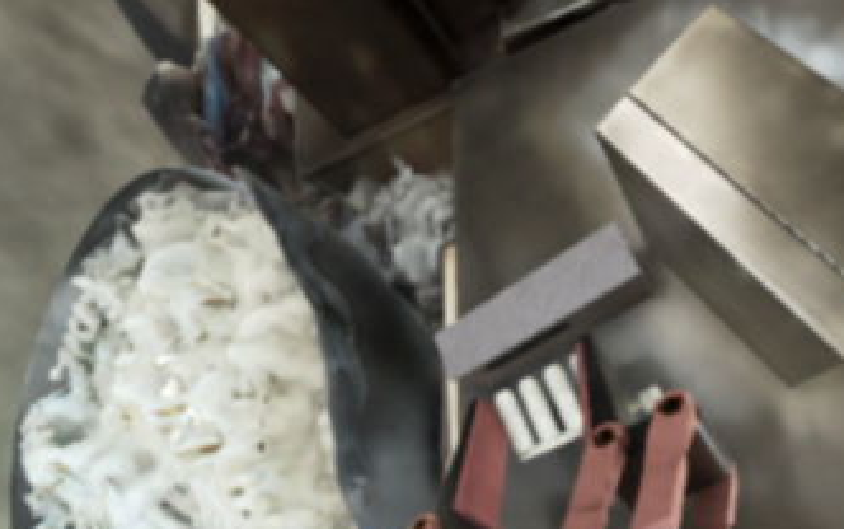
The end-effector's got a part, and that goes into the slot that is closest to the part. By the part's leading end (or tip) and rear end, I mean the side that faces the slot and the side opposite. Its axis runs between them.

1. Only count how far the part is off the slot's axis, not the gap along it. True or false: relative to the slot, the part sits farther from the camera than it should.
False
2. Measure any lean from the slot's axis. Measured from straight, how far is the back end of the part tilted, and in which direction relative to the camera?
4°, away from the camera
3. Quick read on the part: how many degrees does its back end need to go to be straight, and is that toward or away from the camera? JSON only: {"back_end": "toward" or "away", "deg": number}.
{"back_end": "toward", "deg": 4}
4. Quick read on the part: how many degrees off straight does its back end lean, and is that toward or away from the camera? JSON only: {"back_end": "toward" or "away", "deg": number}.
{"back_end": "away", "deg": 4}
